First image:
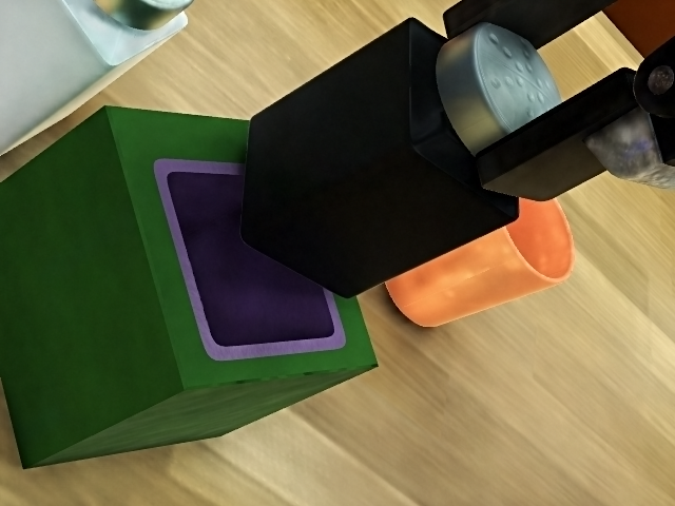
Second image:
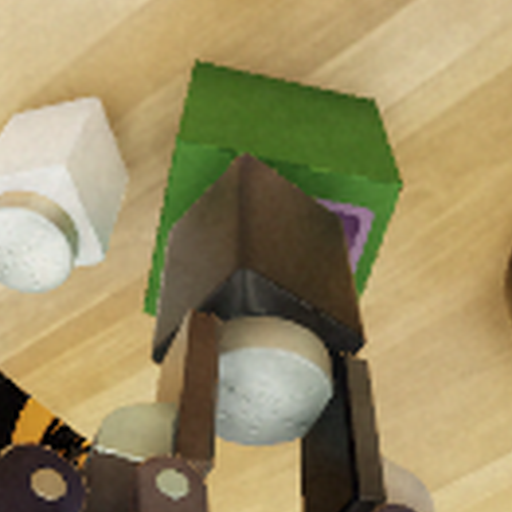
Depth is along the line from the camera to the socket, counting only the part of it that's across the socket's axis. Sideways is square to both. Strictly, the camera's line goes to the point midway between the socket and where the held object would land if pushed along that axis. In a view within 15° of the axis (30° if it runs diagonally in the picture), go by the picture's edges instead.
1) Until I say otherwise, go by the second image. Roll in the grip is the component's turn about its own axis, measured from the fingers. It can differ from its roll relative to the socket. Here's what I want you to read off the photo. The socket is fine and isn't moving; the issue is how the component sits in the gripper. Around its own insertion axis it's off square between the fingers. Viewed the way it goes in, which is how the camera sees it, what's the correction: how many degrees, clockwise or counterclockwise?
17 degrees counterclockwise

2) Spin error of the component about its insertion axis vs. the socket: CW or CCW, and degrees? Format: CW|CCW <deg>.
CW 26

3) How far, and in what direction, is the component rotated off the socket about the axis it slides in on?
26 degrees clockwise

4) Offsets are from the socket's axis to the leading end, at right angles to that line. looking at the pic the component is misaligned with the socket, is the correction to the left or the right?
to the right

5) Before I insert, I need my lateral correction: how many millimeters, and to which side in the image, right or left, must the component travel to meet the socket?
6.1 mm, right

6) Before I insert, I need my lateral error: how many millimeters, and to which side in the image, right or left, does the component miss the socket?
6.1 mm, left

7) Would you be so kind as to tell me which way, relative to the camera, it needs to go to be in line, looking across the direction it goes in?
Away from the camera
